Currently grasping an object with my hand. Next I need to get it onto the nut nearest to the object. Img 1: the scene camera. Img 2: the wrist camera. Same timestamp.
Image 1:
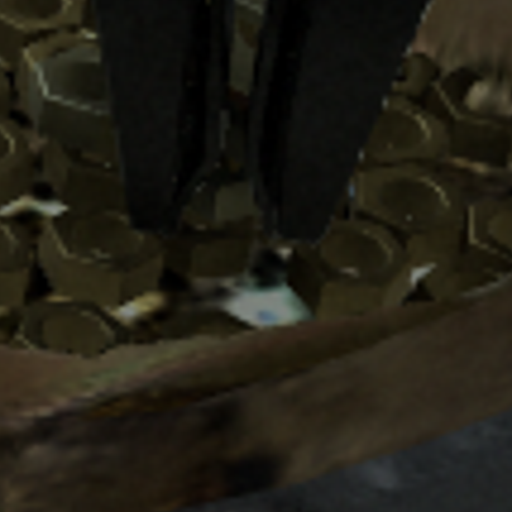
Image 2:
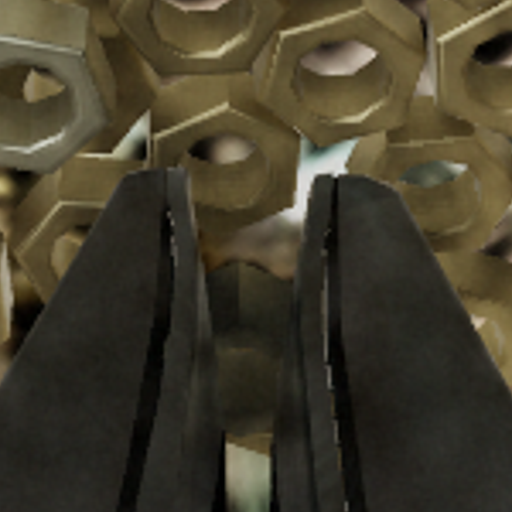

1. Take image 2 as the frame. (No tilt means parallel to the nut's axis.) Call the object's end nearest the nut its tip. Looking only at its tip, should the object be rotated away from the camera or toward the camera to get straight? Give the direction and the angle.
Away from the camera, 7°
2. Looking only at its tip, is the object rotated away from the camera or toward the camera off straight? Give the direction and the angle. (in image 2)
Toward the camera, 7°
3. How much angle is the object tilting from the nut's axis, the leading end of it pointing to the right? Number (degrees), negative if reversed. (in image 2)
+4
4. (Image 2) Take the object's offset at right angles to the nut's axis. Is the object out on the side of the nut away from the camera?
Yes
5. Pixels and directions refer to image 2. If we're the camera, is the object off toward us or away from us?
away from us
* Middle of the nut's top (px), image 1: (205, 206)
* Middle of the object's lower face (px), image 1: (219, 182)
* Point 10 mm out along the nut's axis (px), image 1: (228, 97)
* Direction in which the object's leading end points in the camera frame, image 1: [-0.06, 0.71, 0.70]
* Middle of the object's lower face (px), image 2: (239, 318)
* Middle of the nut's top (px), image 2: (224, 174)
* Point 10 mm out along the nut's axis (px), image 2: (233, 320)
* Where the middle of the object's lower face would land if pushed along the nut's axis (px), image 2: (234, 238)
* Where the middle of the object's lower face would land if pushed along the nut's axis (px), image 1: (206, 242)
